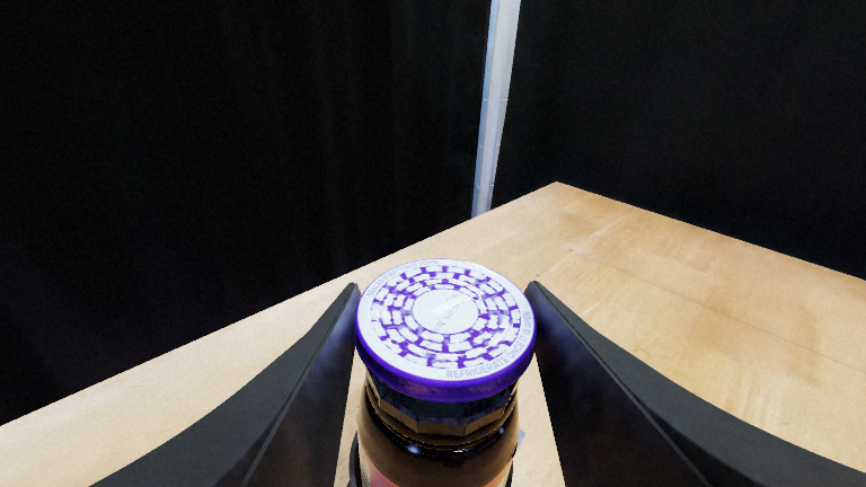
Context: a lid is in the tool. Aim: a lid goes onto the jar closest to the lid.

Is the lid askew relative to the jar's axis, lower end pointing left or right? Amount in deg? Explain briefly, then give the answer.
Lower end at (444, 324)
10 mm back along its center line: (445, 303)
If it were straight, that would be at (446, 303)
The difference has a component of 0.4 px left
At about 2.78 px/mm, that's 0.4 / 2.78 = 0.1 mm
Its top leans asin(0.1 / 10) = 1° that way, so its lower end points right
Answer: 1 degree right

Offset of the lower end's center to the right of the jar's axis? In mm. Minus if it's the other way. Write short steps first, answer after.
Lower end at (444, 324), jar at (443, 353)
Gap along the axis ≈ 15.2 mm
Pushed straight on, it lands at (441, 352)
Its miss has a component of 1.6 px left
Scale that way ≈ 2.53 px/mm
Offset = 1.6 / 2.53 = 0.6 mm
Answer: -0.6

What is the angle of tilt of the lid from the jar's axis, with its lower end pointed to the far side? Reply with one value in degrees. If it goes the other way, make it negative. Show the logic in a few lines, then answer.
If it were straight, the lid would be seen about 47° from end-on
It's seen about 46° from end-on
Its top leans 47 - 46 = 1° to the near side, so its lower end points to the far side
Answer: 1
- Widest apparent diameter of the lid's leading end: 181 px
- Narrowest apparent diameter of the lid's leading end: 131 px
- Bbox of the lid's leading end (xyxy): [354, 271, 535, 404]
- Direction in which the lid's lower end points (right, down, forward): [-0.03, 0.85, 0.52]
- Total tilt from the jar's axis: 1 degree
